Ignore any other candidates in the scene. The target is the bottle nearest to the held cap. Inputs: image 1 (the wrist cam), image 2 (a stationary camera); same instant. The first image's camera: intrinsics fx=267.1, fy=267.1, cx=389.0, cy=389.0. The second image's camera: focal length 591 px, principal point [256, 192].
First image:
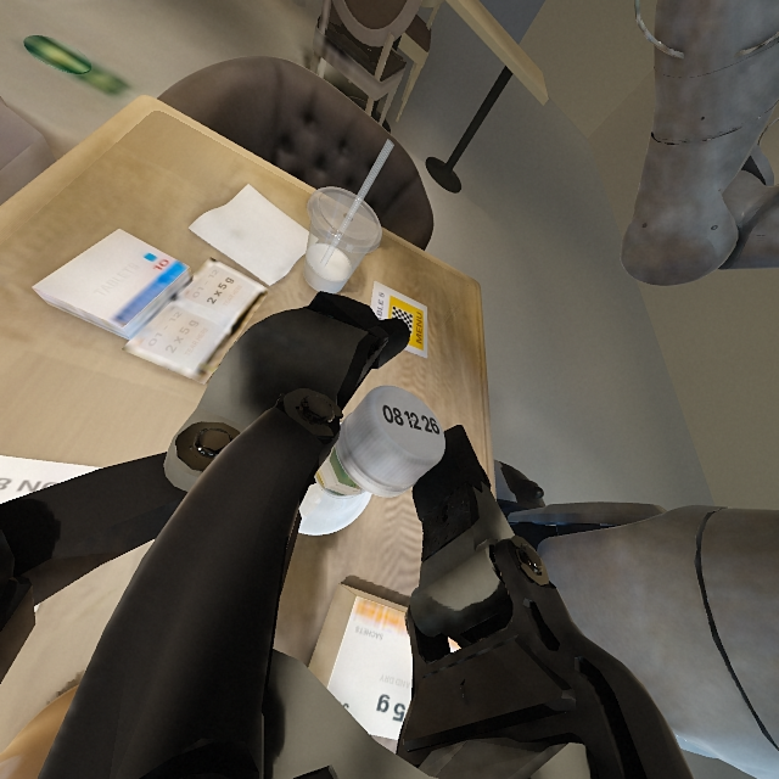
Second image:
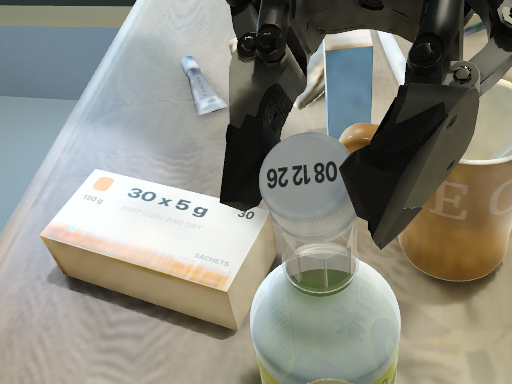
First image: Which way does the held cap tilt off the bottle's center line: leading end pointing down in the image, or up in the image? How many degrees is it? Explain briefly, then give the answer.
Leading end at [375, 454]
20 mm back along its center line: [407, 421]
If it were straight, that would be at [403, 443]
The difference has a component of 19.9 px up in the image
At about 3.36 px/mm, that's 19.9 / 3.36 = 5.9 mm
Its back end leans asin(5.9 / 20) = 17° that way, so its leading end points down in the image
Answer: Down, 17°
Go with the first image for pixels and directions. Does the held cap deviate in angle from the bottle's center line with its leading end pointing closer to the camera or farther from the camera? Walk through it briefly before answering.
Leading end at [375, 454]
20 mm back along its center line: [407, 421]
If it were straight, that would be at [403, 443]
The difference has a component of 14.6 px farther from the camera
At about 2.76 px/mm, that's 14.6 / 2.76 = 5.3 mm
Its back end leans asin(5.3 / 20) = 15° that way, so its leading end points closer to the camera
Answer: Closer
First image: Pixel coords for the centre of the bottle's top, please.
[358, 458]
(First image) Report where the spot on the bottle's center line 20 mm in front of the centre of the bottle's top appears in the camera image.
[380, 450]
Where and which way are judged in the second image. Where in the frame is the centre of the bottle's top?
[319, 229]
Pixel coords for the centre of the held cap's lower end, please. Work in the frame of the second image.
[316, 198]
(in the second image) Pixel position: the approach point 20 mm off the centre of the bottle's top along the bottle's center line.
[316, 190]
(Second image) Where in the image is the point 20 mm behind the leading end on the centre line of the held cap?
[305, 175]
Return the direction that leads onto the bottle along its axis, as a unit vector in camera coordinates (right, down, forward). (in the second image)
[0.12, 0.70, 0.71]
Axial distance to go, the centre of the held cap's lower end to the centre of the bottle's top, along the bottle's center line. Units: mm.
15.4 mm
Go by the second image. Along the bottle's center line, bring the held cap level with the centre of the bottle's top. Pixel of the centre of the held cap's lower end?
[318, 228]
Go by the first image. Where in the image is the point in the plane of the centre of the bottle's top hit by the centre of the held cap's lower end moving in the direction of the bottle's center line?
[359, 460]
